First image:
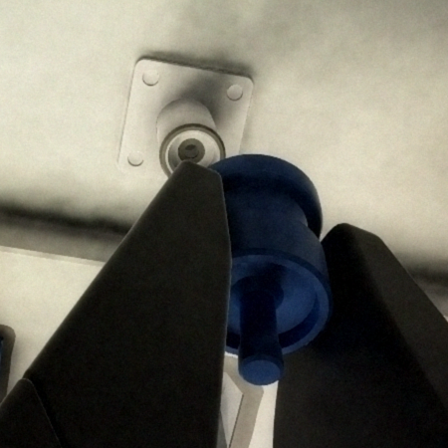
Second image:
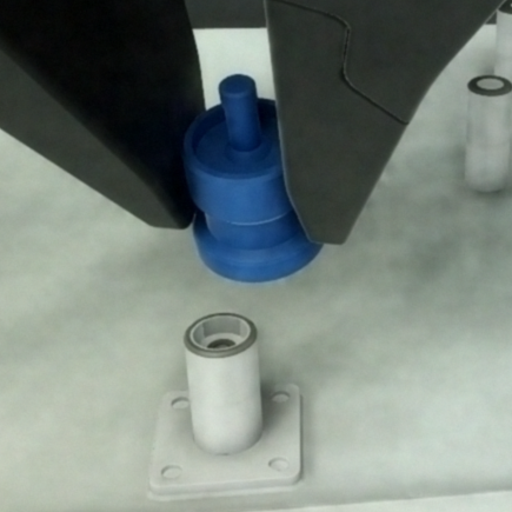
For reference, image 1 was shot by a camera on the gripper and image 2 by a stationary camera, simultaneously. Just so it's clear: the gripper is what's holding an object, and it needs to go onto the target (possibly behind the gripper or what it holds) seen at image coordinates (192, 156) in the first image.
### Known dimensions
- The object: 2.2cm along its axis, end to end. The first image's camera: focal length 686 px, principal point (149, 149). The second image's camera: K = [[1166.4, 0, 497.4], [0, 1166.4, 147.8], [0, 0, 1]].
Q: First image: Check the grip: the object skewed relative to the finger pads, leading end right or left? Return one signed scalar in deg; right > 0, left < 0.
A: 0.8
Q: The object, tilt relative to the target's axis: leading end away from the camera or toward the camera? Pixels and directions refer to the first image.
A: Toward
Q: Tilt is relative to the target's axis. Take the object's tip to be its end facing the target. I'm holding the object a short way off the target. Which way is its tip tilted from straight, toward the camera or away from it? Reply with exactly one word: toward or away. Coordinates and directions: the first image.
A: toward
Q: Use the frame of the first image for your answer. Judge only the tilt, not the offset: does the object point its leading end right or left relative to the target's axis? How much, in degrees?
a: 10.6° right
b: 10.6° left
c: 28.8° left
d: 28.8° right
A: a
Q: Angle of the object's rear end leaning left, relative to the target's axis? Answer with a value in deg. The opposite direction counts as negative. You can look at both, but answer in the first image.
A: 10.6
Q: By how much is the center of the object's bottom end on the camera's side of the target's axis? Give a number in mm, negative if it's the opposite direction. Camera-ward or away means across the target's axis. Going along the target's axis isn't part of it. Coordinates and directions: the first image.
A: -3.4
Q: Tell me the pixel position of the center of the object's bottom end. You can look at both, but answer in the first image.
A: (251, 208)
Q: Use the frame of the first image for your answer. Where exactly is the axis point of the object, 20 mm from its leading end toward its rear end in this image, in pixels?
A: (259, 351)
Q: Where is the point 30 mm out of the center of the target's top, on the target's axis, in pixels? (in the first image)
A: (220, 263)
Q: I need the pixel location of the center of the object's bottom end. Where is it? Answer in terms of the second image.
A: (262, 236)
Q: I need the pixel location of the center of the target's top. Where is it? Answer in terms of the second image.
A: (220, 332)
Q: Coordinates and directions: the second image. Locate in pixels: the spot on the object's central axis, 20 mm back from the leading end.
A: (239, 101)
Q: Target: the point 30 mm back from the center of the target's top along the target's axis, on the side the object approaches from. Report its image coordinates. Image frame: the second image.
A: (201, 99)
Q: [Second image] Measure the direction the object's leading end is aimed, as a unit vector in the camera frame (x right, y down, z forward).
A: [-0.02, 0.73, 0.68]
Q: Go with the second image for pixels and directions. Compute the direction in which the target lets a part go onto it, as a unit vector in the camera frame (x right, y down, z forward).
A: [-0.04, 0.89, 0.46]
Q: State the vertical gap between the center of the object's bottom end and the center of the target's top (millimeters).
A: 13.3 mm
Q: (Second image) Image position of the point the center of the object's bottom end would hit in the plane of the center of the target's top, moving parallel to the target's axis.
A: (268, 333)
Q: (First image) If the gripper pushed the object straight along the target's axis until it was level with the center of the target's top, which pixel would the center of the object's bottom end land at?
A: (234, 169)
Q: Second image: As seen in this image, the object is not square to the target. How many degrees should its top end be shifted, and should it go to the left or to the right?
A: 4.5 degrees, to the right
